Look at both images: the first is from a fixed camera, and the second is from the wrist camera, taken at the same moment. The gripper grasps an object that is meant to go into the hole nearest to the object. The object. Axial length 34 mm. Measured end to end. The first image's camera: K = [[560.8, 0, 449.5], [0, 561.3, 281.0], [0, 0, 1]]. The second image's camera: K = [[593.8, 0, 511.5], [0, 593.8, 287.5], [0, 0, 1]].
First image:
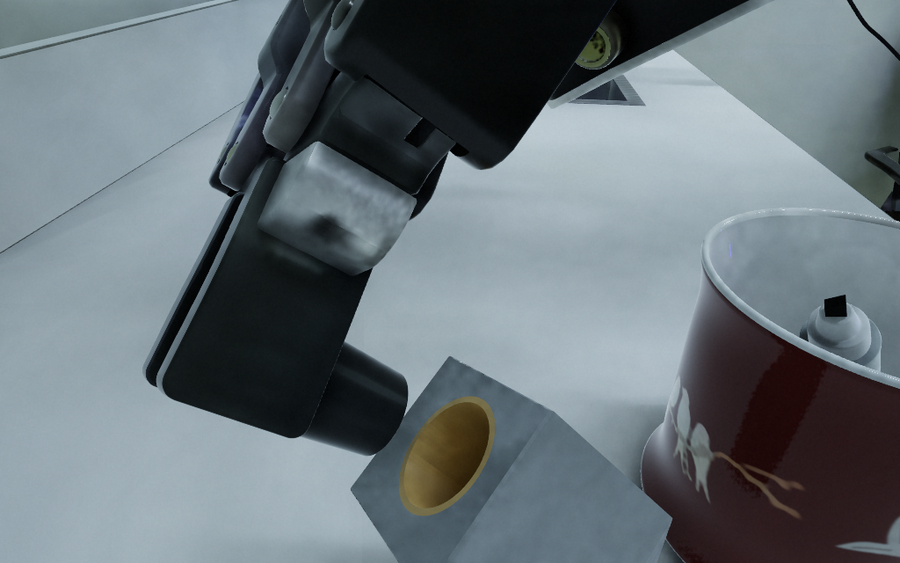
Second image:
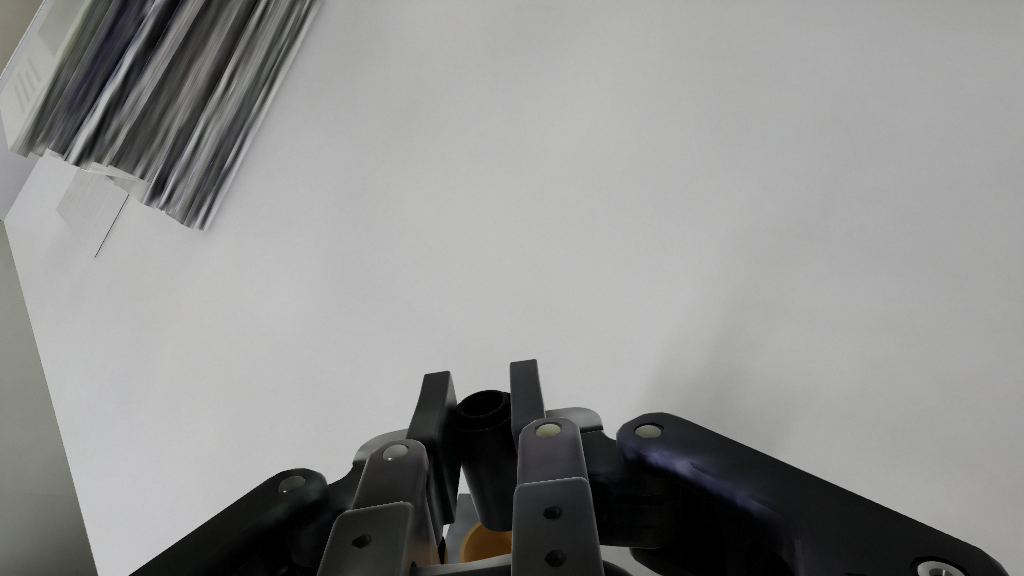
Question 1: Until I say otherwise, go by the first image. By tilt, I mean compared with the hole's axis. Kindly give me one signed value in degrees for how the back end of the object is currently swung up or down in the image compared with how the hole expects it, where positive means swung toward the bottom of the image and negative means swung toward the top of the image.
+11°

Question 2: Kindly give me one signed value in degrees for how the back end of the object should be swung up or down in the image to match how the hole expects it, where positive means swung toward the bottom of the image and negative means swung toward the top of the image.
-11°

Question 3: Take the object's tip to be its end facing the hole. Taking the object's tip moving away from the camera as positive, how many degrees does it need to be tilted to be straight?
-2°

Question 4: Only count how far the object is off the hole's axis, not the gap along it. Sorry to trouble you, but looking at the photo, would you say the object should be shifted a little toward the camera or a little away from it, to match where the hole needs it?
toward

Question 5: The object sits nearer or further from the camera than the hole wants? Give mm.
Further, 4.5 mm.
